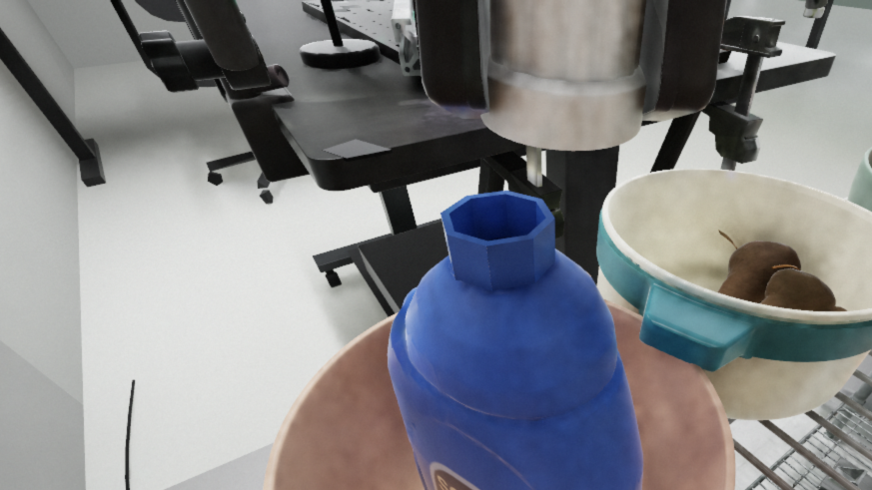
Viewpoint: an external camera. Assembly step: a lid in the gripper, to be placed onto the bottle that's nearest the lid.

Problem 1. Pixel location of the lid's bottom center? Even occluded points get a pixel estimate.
(561, 119)
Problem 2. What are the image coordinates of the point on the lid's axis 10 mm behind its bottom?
(566, 40)
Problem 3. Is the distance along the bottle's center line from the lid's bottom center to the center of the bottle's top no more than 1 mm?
No
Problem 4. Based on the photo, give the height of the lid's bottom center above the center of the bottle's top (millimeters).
14.0 mm
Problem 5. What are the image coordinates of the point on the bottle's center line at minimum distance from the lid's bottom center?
(487, 126)
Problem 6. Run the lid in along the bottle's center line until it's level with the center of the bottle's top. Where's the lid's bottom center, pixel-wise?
(561, 206)
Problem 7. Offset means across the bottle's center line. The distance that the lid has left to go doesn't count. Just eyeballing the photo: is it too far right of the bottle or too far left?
It's too far right.
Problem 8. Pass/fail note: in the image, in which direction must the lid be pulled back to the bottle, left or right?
Left
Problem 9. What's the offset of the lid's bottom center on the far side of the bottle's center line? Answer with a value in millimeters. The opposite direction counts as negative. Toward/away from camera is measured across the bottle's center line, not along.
2.4
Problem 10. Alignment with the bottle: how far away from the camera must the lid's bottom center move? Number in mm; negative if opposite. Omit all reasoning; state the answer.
-2.4
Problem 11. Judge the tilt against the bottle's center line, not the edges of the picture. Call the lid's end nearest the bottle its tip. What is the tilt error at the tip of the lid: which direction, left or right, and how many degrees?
Left, 4°
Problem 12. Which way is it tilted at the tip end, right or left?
left
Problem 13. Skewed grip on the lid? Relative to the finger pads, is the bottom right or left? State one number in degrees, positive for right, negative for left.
-2
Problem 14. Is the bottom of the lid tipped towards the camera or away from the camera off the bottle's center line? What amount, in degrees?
Away, 1°
